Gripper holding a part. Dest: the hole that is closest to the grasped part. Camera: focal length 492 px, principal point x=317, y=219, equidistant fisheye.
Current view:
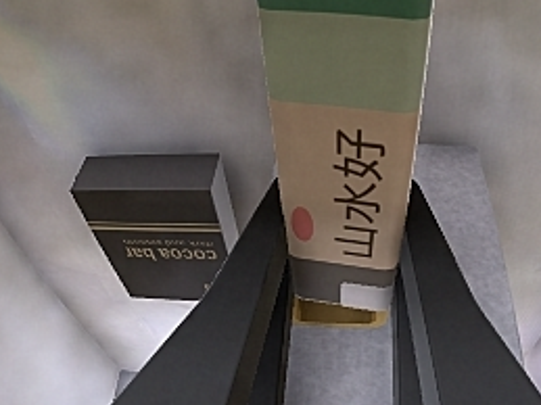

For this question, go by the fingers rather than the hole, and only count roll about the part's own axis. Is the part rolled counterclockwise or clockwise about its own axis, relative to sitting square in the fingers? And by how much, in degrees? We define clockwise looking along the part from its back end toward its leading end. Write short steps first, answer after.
Across its leading end, its midline runs from x=298, y=283 to x=390, y=296
Square in the fingers, that would run from x=297, y=288 to x=391, y=291
So it's rolled about 8° clockwise
Answer: Clockwise, 8°
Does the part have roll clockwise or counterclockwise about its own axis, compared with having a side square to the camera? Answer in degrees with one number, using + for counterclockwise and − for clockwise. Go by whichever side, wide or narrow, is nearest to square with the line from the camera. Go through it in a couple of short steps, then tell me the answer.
Across its leading end, its midline runs from x=298, y=283 to x=390, y=296
Square to the camera, that would run from x=297, y=288 to x=391, y=290
So it's rolled about 9° clockwise
Answer: -9
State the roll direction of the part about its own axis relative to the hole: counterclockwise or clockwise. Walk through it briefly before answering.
Across its leading end, its midline runs from x=298, y=283 to x=390, y=296
Matched to the hole, that would run from x=297, y=288 to x=391, y=290
So it's rolled about 9° clockwise
Answer: Clockwise
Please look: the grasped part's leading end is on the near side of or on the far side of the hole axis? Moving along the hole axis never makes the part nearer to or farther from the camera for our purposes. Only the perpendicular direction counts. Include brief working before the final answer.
Leading end at x=344, y=289, hole at x=336, y=303
Gap along the axis ≈ 17.0 mm
Pushed straight in, it lands at x=343, y=327
Its miss has a component of 24.3 px to the near side
Scale that way ≈ 3.61 px/mm
Offset = 24.3 / 3.61 = 6.7 mm
Answer: Near side
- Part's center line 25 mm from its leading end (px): x=345, y=210
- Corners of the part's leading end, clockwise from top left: x=303, y=265, x=393, y=277, x=388, y=316, x=293, y=301
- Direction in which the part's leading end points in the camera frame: [0.03, 0.65, 0.76]
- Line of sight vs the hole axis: 30°
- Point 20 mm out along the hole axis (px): x=336, y=255
